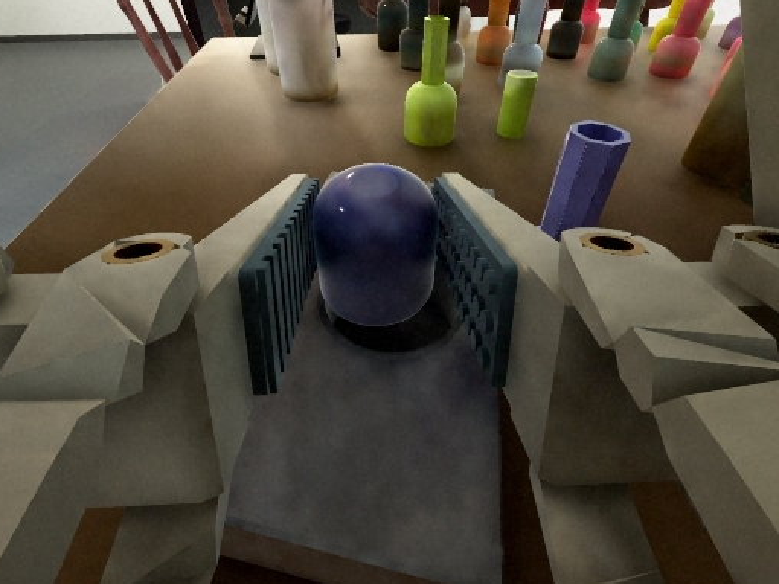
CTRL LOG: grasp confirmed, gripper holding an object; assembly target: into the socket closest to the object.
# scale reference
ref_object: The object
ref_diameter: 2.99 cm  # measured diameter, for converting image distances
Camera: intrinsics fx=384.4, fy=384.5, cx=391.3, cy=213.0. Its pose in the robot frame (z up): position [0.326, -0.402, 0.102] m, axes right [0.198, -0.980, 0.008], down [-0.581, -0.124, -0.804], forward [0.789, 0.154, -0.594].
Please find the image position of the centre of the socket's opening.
(392, 292)
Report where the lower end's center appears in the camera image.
(377, 281)
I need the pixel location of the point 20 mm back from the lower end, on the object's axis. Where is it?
(375, 225)
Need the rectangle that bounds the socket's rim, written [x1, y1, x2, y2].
[325, 247, 460, 352]
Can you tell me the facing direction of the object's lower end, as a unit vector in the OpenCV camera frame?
[-0.01, 0.76, 0.65]
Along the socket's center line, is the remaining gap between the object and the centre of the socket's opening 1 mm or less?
Yes
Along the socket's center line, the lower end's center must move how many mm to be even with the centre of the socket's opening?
1 mm
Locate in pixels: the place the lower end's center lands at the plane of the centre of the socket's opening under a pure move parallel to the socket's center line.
(377, 283)
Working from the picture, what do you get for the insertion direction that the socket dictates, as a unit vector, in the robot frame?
[0.00, 0.00, -1.00]
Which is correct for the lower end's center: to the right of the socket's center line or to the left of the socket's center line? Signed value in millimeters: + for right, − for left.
-4
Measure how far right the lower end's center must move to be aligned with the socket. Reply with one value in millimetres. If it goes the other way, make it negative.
4
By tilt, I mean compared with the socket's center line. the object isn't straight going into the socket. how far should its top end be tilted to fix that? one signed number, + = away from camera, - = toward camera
+4°
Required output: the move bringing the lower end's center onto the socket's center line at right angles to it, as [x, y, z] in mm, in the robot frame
[-2.3, -4.7, 0.0]
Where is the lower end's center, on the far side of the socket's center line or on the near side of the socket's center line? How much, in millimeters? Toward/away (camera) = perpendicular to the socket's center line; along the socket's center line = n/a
3 mm to the far side
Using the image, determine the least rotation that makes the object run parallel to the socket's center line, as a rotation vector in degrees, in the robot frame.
[-1, 4, 0]
